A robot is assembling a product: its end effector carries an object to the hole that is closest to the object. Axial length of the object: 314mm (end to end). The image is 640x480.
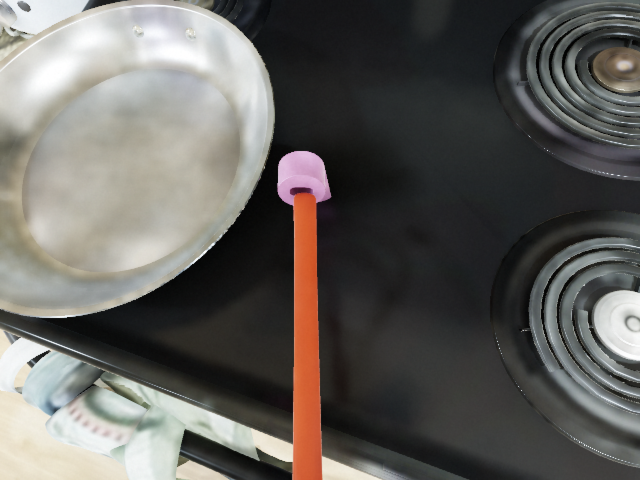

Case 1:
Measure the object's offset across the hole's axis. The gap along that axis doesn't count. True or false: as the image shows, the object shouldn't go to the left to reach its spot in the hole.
False

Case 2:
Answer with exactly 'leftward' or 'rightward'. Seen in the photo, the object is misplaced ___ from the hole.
rightward

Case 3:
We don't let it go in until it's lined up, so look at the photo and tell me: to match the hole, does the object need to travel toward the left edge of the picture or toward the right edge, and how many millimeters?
Toward the left edge, 2 mm

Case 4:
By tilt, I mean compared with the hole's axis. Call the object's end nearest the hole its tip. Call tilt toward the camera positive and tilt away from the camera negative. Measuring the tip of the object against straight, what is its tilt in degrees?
-5°

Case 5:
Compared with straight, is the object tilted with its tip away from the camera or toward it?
It's tilted with its tip away from the camera.

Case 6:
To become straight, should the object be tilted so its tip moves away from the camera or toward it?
It should be tilted so its tip moves toward the camera.
